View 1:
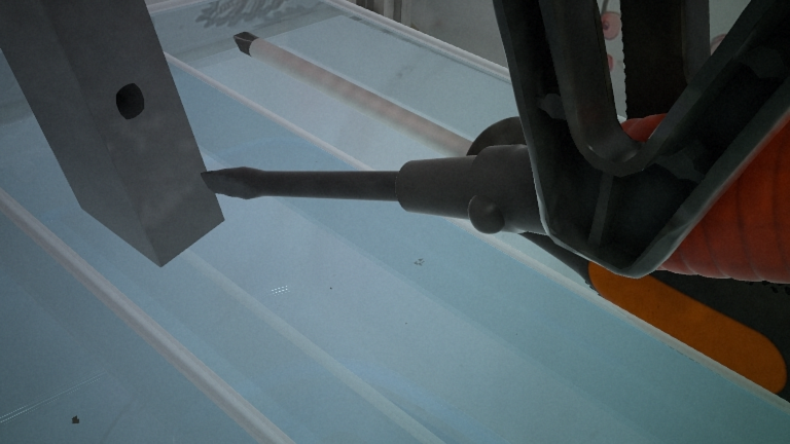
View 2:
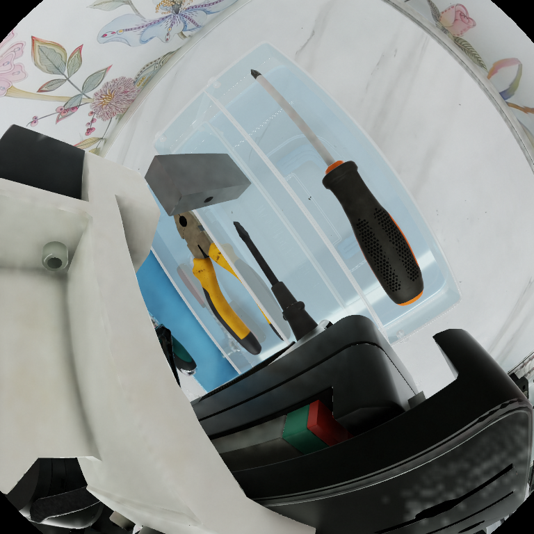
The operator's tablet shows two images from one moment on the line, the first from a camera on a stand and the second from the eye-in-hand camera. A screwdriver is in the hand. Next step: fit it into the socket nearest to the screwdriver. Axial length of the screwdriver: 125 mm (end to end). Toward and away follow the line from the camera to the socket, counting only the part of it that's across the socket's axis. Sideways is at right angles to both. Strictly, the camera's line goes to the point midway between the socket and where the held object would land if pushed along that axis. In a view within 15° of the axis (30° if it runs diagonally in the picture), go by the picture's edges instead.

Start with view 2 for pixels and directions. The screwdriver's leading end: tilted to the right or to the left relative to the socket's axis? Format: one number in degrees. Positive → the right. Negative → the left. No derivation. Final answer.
3.5
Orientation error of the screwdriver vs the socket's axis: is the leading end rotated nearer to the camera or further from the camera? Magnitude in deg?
Further, 21.7°
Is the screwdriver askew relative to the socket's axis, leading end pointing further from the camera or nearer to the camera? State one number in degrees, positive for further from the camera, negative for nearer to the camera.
21.7
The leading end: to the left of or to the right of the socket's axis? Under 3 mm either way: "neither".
Right
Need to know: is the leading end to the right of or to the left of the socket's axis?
Right
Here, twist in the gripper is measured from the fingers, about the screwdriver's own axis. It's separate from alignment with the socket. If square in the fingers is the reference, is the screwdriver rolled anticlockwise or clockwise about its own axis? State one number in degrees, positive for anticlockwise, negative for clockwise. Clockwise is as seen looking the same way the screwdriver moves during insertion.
18.7
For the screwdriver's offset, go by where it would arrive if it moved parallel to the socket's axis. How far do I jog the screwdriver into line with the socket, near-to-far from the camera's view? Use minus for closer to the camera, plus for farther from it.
-7.8 mm
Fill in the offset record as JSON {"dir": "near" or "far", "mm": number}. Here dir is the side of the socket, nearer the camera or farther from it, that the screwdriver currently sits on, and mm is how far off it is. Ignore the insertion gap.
{"dir": "far", "mm": 7.8}
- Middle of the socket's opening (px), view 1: (130, 101)
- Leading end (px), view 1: (206, 182)
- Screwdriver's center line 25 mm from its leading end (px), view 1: (300, 184)
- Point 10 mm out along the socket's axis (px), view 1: (161, 120)
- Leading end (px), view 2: (235, 221)
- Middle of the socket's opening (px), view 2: (208, 199)
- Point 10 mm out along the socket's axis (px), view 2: (217, 212)
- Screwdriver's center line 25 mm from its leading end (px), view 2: (255, 251)
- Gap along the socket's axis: 19.7 mm
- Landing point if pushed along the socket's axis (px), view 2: (217, 198)
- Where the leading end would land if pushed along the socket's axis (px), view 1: (143, 142)
